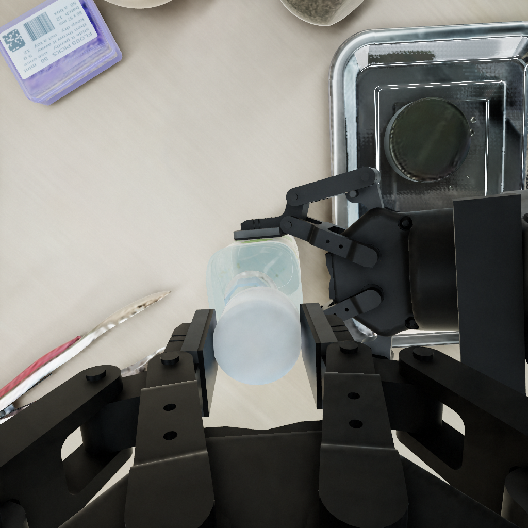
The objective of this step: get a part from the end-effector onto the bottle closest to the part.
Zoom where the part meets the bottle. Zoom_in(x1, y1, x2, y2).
zoom_in(180, 220, 340, 380)
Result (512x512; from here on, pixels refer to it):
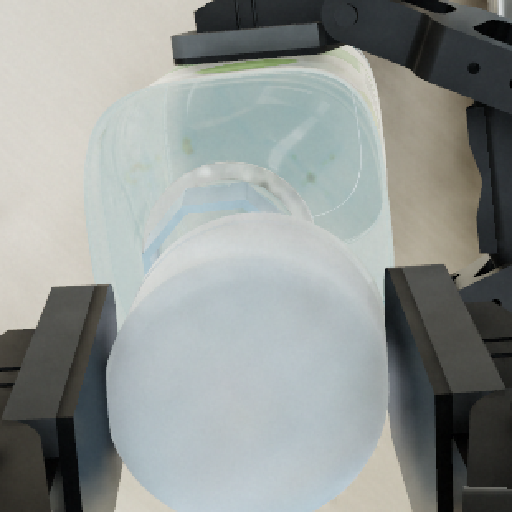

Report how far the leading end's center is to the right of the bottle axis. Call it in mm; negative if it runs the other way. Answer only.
+5.3

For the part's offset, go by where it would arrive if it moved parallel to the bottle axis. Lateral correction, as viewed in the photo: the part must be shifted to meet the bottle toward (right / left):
Left

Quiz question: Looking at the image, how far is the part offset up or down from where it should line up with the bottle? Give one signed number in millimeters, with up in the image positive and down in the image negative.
+6.8 mm

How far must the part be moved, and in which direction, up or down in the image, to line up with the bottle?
6.8 mm down

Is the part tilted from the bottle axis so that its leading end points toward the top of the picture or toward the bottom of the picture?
Up
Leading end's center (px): (258, 337)
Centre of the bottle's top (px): (222, 277)
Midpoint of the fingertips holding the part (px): (254, 373)
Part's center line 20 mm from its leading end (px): (262, 397)
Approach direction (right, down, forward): [-0.02, -0.14, 0.99]
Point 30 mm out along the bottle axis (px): (219, 328)

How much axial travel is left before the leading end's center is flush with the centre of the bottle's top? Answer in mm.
Can't tell exactly from nearly end-on: roughly 40 to 63 mm. A side view would settle it.
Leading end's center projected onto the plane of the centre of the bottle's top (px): (254, 237)
